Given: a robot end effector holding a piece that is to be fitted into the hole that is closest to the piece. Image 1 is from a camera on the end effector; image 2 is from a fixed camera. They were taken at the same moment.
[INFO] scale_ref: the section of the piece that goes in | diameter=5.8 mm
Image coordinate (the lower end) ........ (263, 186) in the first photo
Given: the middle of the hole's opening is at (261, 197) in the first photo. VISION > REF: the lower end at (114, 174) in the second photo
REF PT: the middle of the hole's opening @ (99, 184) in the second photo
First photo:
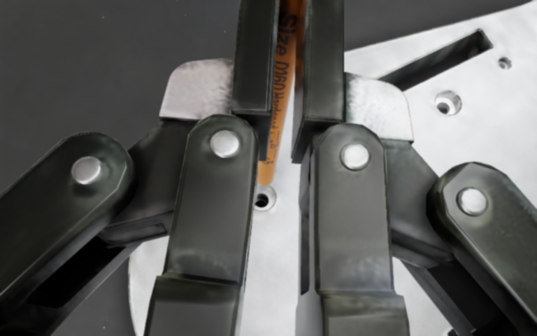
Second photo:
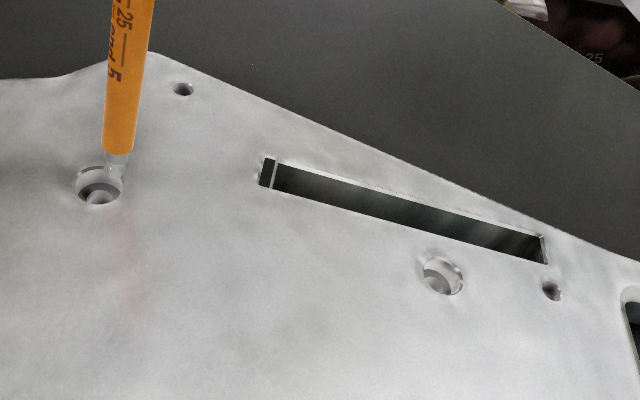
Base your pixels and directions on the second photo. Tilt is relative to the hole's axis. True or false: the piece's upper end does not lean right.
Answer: false
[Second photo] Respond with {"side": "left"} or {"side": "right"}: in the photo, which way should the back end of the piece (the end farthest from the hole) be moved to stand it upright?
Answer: {"side": "left"}
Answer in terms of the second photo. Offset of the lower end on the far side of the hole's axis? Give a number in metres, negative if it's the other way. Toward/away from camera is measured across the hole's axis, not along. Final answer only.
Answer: 0.0024
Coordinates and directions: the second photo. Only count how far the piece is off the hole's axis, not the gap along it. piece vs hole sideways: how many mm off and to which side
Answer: 3.8 mm, right
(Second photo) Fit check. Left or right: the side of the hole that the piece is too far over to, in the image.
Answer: Right
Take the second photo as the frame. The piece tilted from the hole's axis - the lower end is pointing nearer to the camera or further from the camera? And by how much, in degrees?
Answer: 2° nearer
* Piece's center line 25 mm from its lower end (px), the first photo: (266, 164)
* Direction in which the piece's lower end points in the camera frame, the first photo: [-0.06, 0.38, 0.92]
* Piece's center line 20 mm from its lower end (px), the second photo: (120, 119)
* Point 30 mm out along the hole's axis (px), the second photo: (94, 102)
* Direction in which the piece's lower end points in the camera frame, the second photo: [-0.35, 0.63, 0.70]
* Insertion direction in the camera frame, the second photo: [-0.28, 0.59, 0.75]
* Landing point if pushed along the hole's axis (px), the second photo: (114, 177)
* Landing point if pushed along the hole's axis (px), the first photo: (263, 187)
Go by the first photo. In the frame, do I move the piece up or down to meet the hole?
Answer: down
